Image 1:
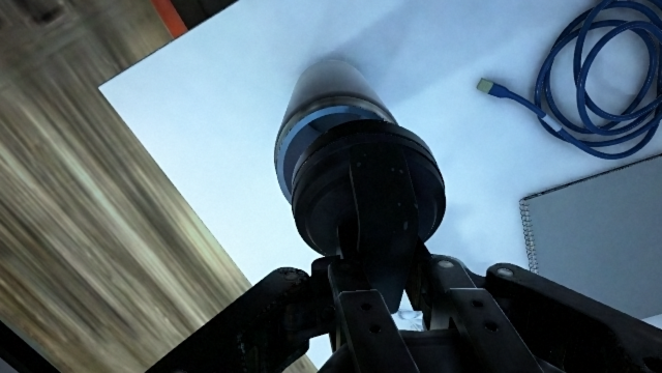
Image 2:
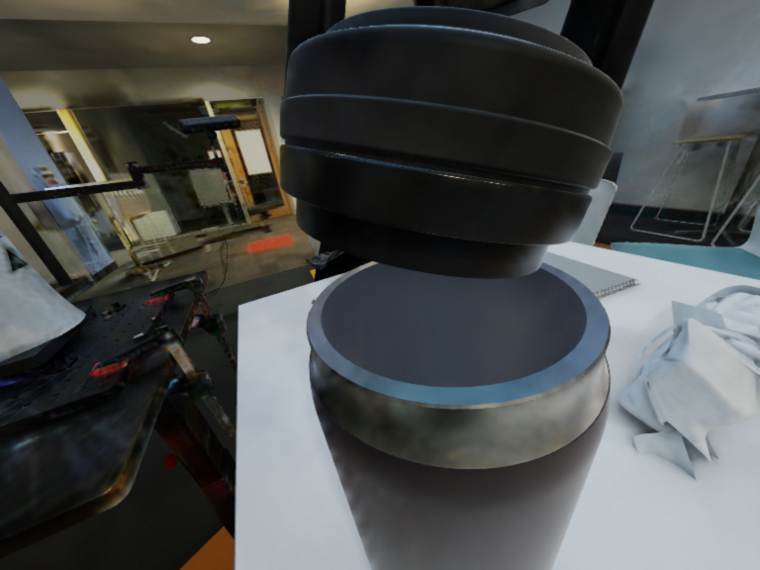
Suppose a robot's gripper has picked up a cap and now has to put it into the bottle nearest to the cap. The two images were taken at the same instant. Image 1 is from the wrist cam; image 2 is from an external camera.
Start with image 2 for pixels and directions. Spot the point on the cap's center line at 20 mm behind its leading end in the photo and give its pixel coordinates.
(430, 157)
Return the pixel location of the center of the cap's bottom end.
(415, 229)
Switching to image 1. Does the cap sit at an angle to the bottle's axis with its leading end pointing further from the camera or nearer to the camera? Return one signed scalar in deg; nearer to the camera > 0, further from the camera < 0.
15.9
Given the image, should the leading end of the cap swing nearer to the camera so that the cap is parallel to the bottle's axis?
no
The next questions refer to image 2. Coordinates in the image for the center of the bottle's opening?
(438, 293)
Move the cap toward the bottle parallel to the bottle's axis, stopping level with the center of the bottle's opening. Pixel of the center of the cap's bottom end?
(419, 279)
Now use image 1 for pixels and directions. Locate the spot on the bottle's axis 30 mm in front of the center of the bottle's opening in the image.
(345, 192)
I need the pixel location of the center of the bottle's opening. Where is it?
(341, 170)
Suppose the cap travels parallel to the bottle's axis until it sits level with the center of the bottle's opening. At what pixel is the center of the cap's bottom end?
(359, 163)
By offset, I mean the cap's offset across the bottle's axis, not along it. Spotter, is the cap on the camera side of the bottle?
Yes
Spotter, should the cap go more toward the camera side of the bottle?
No
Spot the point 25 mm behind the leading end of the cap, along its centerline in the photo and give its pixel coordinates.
(368, 205)
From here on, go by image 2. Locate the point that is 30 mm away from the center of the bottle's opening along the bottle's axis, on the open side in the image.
(434, 186)
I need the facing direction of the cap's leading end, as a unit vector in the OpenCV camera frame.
[-0.15, 0.89, 0.43]
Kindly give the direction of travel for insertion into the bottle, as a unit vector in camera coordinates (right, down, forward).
[0.13, 0.89, 0.44]
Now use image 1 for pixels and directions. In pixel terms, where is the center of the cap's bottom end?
(362, 174)
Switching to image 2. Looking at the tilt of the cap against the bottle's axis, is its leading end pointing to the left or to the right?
left
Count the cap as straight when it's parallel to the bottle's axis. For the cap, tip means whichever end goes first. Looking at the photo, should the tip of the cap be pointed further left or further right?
It should be pointed further right.
